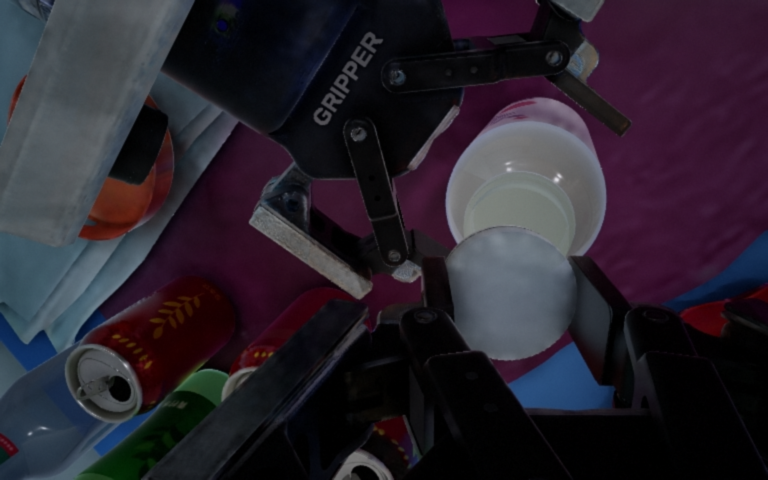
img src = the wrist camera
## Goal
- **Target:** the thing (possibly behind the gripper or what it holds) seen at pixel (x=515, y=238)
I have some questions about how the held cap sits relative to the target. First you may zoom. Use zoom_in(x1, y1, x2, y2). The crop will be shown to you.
zoom_in(370, 130, 660, 420)
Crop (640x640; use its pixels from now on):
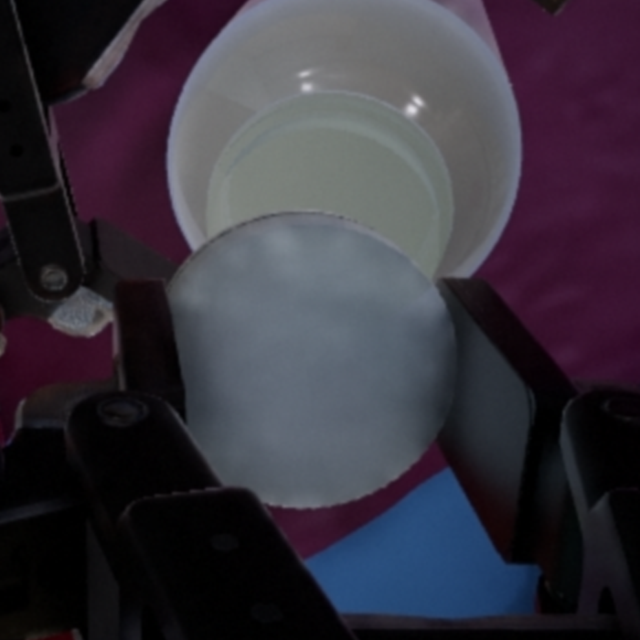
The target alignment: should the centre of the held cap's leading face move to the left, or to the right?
right
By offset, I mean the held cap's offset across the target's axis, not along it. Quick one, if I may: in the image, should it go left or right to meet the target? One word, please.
right
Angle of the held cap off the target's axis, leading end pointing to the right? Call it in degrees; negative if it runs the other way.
-11
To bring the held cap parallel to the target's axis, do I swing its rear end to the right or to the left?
left
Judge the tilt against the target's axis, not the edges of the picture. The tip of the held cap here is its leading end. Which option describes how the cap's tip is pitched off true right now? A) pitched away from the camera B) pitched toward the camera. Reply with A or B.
A
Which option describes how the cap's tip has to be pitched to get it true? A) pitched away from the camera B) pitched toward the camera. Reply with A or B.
B
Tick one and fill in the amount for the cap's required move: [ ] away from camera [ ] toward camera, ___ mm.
Toward camera, 8 mm
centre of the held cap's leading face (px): (294, 347)
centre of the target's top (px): (320, 239)
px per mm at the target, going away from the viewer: 6.2
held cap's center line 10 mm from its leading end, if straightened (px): (288, 376)
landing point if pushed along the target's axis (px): (304, 289)
